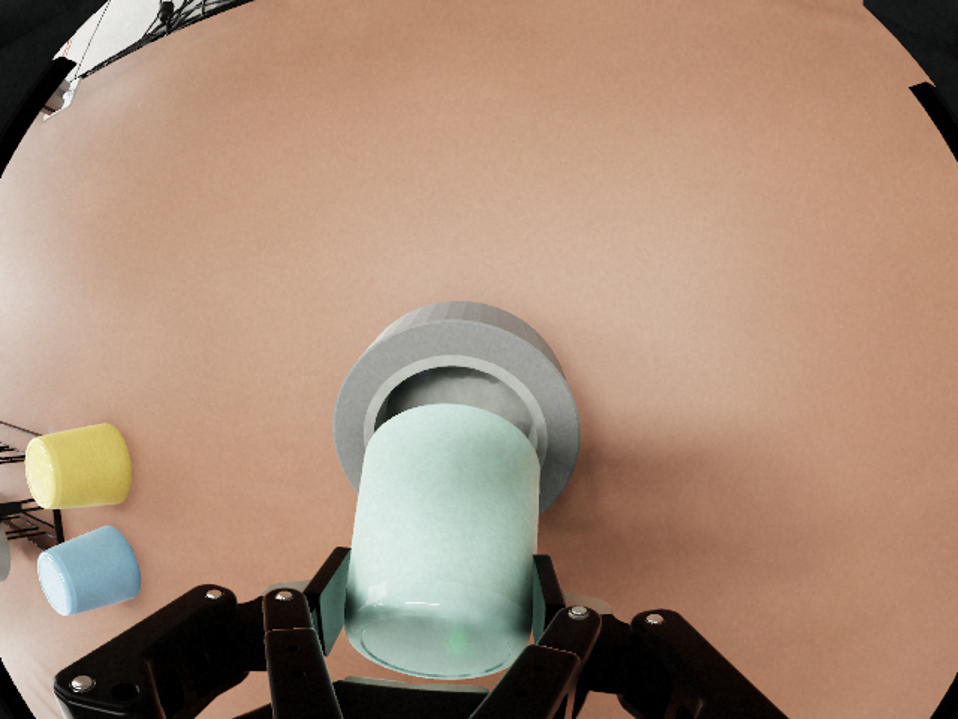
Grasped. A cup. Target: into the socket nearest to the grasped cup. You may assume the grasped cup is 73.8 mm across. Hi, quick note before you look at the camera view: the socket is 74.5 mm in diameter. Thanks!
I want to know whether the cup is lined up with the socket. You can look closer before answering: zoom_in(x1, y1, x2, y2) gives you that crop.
zoom_in(250, 289, 680, 719)
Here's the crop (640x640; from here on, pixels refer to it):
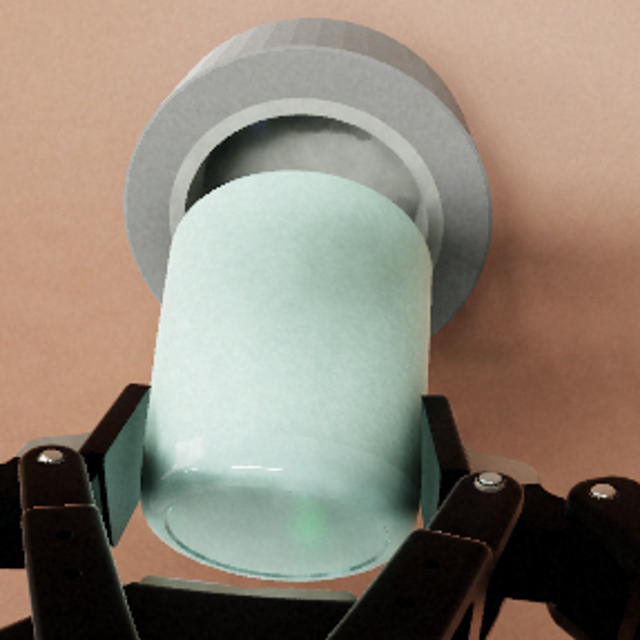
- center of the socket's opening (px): (304, 230)
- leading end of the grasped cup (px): (299, 275)
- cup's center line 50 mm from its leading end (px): (286, 422)
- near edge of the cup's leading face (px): (318, 171)
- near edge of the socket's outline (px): (323, 116)
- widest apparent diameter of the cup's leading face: 260 px
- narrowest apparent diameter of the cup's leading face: 186 px
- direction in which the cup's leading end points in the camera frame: [0.02, -0.51, 0.86]
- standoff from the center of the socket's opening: 19.3 mm
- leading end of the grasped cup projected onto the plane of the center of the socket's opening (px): (305, 242)
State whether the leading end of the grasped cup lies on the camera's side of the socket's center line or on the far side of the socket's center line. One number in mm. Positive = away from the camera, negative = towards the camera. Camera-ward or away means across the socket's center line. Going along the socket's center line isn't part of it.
4.0
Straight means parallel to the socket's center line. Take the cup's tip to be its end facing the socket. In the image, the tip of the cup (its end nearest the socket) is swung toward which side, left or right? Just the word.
left
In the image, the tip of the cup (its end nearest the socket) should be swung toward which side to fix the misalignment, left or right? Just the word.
right
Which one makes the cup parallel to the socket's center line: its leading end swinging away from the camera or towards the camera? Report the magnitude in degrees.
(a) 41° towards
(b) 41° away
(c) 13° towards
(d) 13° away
d
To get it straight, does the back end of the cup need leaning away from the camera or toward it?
Toward the camera
